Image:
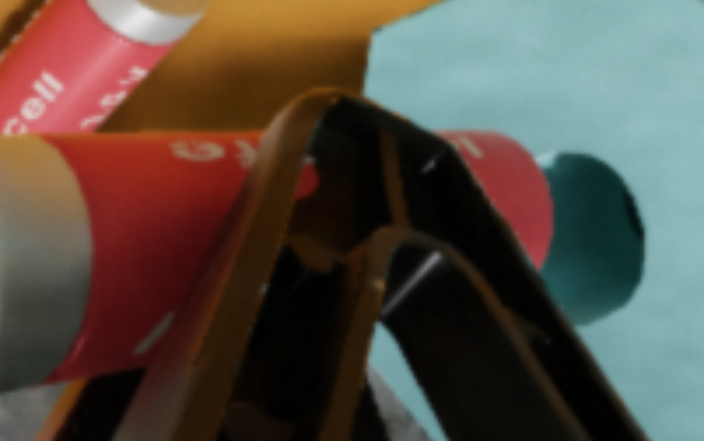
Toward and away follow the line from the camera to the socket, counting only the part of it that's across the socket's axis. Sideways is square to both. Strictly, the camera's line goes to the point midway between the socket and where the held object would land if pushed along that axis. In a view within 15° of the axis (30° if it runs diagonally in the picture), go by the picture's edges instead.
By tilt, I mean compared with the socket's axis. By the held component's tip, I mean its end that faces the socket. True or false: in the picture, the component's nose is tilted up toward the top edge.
False
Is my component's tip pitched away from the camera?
No.
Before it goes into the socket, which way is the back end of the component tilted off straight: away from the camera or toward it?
The back end is tilted 6° away from the camera.
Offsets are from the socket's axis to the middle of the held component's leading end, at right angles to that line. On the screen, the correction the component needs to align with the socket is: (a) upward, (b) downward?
(b) downward
